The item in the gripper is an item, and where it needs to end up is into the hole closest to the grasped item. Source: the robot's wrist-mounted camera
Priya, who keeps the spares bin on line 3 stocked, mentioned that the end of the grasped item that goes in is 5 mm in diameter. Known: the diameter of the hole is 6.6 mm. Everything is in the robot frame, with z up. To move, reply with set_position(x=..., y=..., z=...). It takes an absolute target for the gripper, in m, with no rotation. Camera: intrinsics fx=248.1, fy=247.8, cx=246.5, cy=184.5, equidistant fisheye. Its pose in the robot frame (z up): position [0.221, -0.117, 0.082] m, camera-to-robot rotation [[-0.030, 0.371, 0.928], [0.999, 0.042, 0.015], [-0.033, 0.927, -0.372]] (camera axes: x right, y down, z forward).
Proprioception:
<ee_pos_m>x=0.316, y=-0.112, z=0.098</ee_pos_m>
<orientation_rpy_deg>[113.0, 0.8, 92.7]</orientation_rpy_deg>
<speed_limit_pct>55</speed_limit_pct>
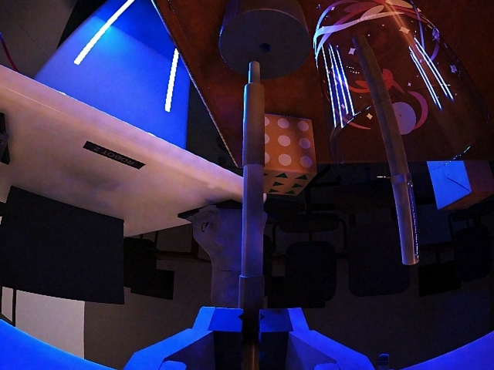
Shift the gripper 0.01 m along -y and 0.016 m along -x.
set_position(x=0.300, y=-0.122, z=0.098)
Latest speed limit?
55%
